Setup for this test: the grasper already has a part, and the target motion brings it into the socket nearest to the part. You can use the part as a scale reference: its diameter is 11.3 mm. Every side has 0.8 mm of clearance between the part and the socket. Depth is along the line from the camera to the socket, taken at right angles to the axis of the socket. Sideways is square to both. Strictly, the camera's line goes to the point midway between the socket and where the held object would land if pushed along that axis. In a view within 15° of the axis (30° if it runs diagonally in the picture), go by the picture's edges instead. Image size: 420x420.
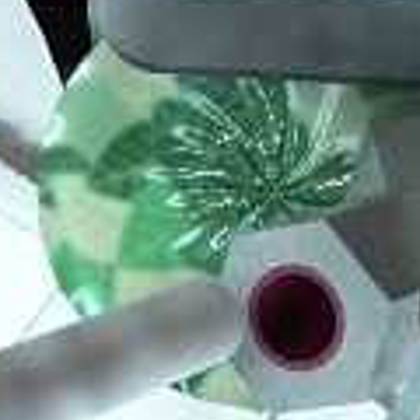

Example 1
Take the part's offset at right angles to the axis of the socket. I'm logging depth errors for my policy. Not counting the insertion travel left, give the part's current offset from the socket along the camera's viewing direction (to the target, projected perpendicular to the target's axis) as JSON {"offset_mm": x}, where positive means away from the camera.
{"offset_mm": -2.8}
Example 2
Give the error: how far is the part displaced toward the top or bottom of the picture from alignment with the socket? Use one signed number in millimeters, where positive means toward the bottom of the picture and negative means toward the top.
-4.0 mm
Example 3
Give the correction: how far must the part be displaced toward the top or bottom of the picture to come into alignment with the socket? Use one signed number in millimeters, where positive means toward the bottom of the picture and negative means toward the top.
+4.0 mm
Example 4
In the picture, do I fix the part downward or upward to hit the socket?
Fix it downward in the picture.
